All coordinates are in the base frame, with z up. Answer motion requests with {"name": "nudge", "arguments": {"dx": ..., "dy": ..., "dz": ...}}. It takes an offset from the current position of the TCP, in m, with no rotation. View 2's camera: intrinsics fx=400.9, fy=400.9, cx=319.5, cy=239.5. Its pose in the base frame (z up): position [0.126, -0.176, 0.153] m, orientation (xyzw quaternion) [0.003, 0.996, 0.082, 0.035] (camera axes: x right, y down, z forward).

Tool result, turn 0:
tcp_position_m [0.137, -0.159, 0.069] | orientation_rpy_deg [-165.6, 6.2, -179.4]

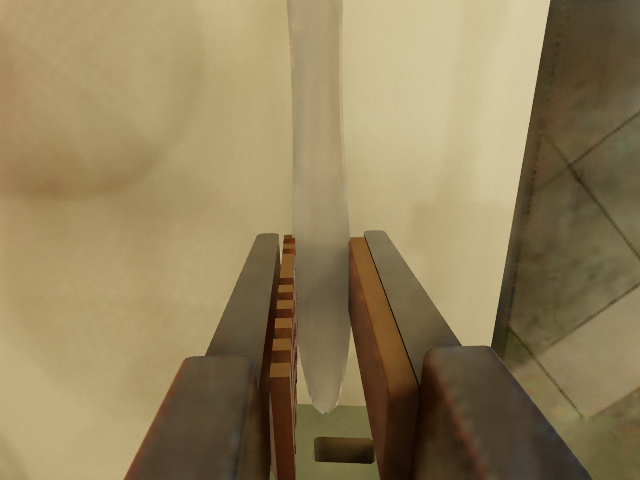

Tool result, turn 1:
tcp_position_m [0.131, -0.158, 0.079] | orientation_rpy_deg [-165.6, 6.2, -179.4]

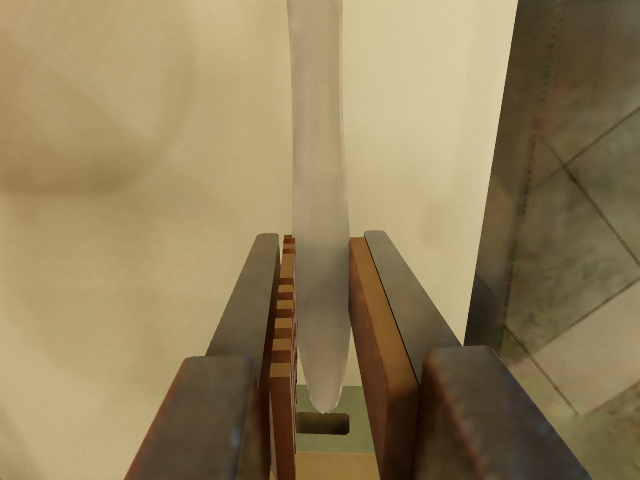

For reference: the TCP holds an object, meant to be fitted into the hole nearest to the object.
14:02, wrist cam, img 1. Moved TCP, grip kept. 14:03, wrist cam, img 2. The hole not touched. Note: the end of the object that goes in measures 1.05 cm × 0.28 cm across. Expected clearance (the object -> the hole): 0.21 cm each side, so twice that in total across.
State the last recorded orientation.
[-165.6, 6.2, -179.4]
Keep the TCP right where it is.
{"name": "nudge", "arguments": {"dx": 0.000, "dy": 0.000, "dz": 0.000}}
